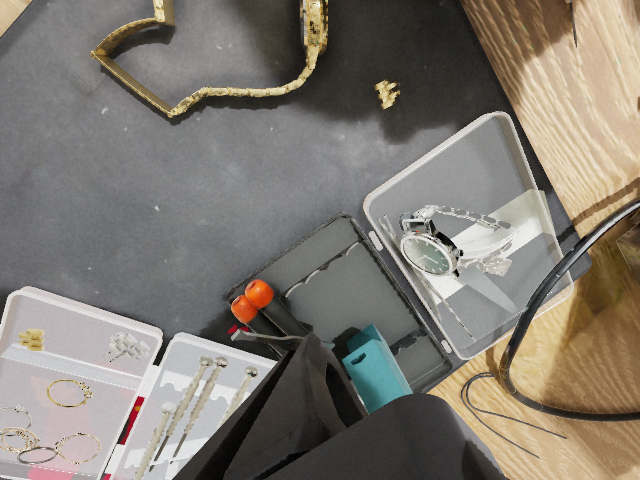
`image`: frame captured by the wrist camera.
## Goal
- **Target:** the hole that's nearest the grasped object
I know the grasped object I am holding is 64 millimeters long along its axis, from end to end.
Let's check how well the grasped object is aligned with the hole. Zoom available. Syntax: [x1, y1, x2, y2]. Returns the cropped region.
[290, 300, 390, 400]
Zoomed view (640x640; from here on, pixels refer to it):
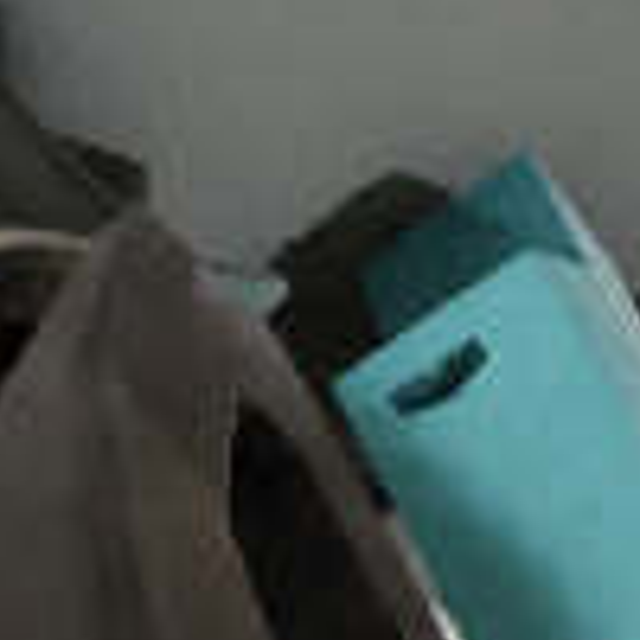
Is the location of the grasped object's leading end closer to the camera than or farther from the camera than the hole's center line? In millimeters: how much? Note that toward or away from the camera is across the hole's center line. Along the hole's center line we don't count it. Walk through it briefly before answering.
Leading end at (257, 316), hole at (440, 382)
Gap along the axis ≈ 15.6 mm
Pushed straight in, it lands at (344, 332)
Its miss has a component of 101.6 px farther from the camera
Scale that way ≈ 12.35 px/mm
Offset = 101.6 / 12.35 = 8.2 mm
Final answer: 8.2 mm farther
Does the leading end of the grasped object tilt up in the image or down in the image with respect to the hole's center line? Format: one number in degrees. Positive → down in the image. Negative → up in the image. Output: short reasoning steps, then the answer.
Leading end at (257, 316)
30 mm back along its center line: (35, 281)
If it were straight, that would be at (37, 275)
The difference has a component of 6.3 px down in the image
At about 17.79 px/mm, that's 6.3 / 17.79 = 0.4 mm
Its back end leans asin(0.4 / 30) = 1° that way, so its leading end points up in the image
Final answer: -1
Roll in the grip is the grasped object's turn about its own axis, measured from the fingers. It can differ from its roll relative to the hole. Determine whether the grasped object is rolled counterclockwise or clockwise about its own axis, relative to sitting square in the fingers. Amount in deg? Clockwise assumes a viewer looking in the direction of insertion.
12° counterclockwise
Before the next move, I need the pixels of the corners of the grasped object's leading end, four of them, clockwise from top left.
(284, 275), (295, 288), (229, 357), (219, 343)
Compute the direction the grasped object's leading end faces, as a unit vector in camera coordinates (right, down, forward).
[0.46, 0.34, 0.82]
